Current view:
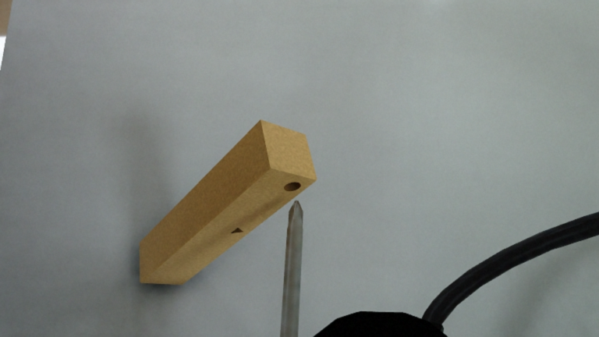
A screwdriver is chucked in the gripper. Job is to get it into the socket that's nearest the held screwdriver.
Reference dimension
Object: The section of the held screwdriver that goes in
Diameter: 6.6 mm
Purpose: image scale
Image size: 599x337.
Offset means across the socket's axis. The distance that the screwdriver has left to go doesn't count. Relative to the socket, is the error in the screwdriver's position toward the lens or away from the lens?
Away from the lens
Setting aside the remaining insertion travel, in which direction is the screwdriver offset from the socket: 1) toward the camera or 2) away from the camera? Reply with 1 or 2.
2
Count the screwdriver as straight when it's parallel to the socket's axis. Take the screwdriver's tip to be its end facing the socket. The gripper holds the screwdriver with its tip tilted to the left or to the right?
The tip is tilted to the right.
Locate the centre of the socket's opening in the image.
[292, 186]
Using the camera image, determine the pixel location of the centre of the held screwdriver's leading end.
[296, 201]
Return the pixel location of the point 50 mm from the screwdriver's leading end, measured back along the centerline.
[289, 323]
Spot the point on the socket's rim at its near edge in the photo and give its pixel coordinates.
[291, 182]
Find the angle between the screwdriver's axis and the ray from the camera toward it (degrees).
64°
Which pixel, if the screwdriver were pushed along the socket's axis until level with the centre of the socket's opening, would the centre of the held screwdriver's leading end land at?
[293, 188]
